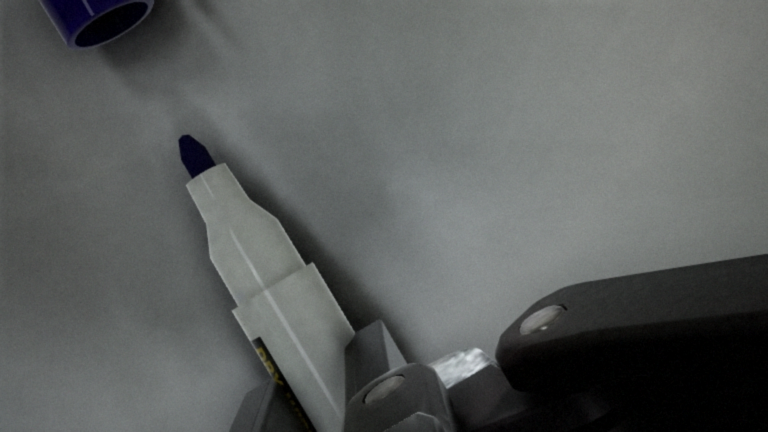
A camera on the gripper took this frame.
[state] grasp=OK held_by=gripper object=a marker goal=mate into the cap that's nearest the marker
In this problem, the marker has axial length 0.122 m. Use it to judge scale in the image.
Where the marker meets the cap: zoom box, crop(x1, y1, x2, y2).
crop(20, 0, 360, 340)
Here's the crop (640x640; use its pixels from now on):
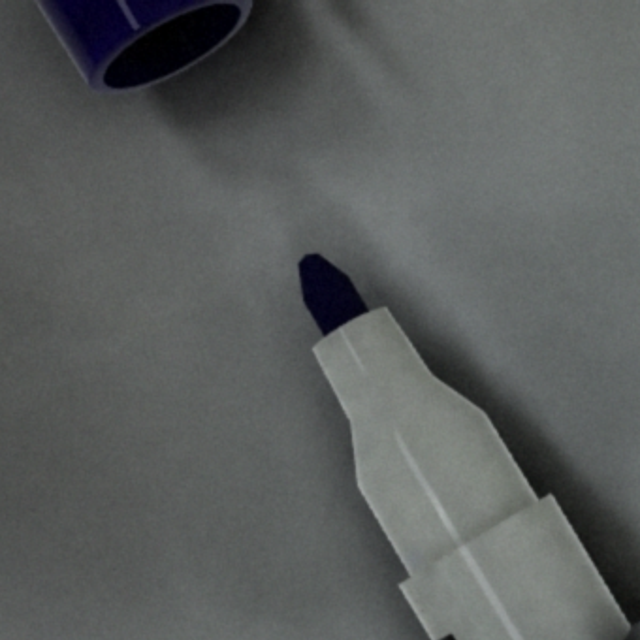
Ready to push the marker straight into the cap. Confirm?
Not yet. Swing the marker's tail end 3° away from the camera, pivoting on its leading end. Shift the marker 2.1 mm away from the camera. Then push it straight in.
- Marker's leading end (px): (305, 254)
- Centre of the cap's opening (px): (172, 46)
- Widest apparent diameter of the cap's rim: 154 px
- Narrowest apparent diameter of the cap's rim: 48 px
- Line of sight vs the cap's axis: 73°
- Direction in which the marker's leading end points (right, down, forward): [-0.52, -0.86, 0.01]
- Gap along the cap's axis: 21.5 mm
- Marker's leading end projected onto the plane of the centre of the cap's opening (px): (170, 39)
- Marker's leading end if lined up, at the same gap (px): (306, 258)
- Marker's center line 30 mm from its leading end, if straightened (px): (490, 549)
